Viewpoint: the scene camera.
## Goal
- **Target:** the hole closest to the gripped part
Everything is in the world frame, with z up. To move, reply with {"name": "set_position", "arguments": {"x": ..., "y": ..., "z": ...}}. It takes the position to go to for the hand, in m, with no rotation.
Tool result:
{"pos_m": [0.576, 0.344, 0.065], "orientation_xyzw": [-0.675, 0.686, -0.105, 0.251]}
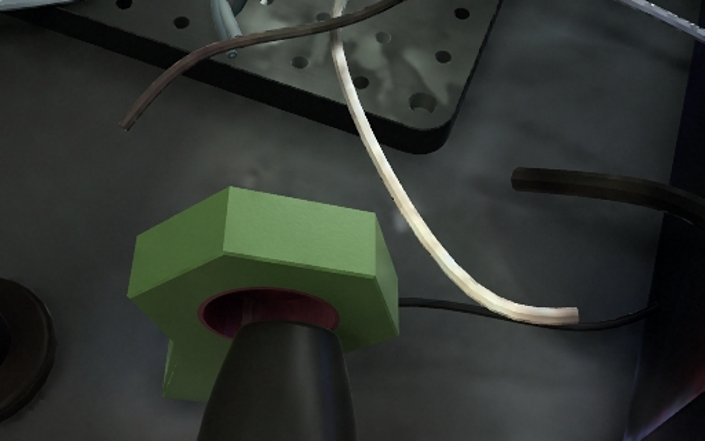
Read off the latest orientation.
[-0.675, 0.686, -0.105, 0.251]
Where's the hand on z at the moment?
0.065 m
